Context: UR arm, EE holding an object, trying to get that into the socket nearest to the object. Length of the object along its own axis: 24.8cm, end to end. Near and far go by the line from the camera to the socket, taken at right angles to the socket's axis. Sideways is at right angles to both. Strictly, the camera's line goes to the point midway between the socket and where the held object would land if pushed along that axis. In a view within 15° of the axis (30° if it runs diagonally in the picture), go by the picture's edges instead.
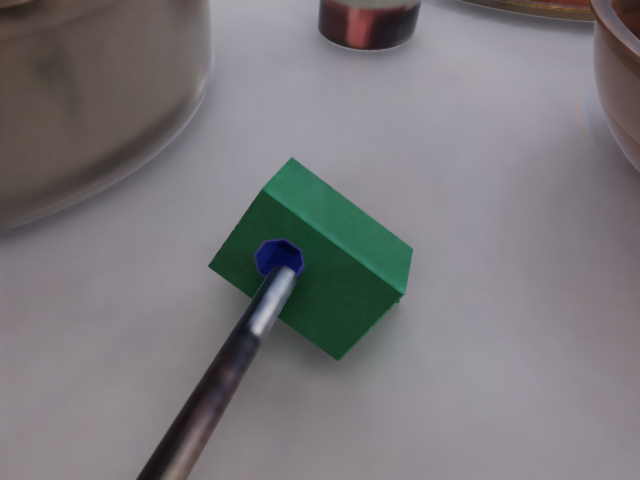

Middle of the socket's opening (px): (279, 261)
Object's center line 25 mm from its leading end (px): (250, 330)
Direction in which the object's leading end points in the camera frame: [0.24, -0.43, 0.87]
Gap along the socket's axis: 1.2 mm
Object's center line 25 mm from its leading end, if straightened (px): (252, 329)

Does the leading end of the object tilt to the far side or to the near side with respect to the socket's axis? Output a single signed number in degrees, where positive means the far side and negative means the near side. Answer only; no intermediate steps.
-1.2

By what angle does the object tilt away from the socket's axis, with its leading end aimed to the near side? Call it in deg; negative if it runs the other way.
+1.2

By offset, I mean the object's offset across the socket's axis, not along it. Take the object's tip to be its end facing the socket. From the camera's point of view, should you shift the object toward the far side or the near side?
The near side

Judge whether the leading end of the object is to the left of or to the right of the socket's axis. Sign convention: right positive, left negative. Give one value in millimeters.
+3.0

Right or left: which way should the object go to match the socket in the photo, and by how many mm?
Left, 3.0 mm
